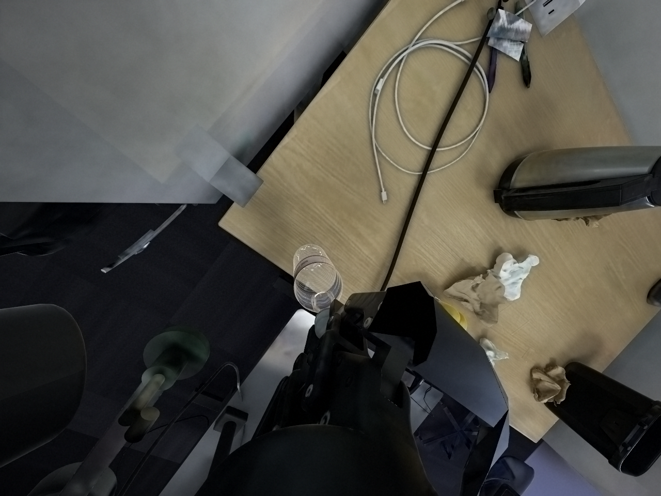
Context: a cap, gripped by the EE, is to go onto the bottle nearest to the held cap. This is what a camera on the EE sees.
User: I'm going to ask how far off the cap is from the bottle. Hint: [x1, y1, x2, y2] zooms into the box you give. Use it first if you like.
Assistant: [260, 280, 360, 380]
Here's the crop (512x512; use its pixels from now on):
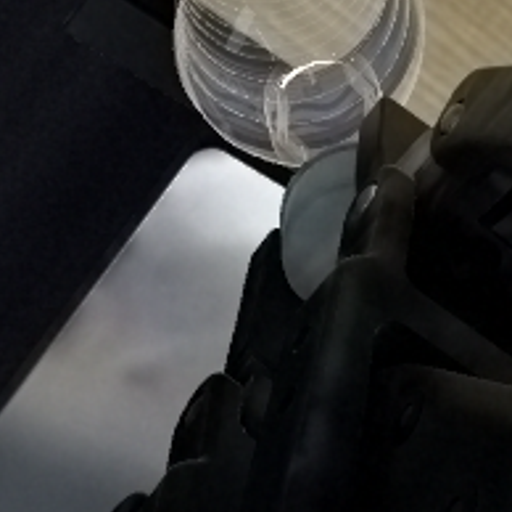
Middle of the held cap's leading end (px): (362, 217)
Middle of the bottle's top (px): (330, 125)
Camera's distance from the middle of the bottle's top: 22.3 cm
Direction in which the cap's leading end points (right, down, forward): [0.01, -0.15, 0.99]
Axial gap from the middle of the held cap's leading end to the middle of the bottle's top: 33.2 mm
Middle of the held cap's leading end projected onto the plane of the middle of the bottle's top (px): (333, 127)

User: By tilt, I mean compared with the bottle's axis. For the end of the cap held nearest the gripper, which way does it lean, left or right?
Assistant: left

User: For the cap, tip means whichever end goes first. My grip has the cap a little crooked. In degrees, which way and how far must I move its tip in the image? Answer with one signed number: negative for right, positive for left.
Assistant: 10°

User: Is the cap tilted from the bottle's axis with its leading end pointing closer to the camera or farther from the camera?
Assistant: Farther

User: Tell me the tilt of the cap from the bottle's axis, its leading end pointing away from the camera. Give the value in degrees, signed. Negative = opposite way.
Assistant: 7
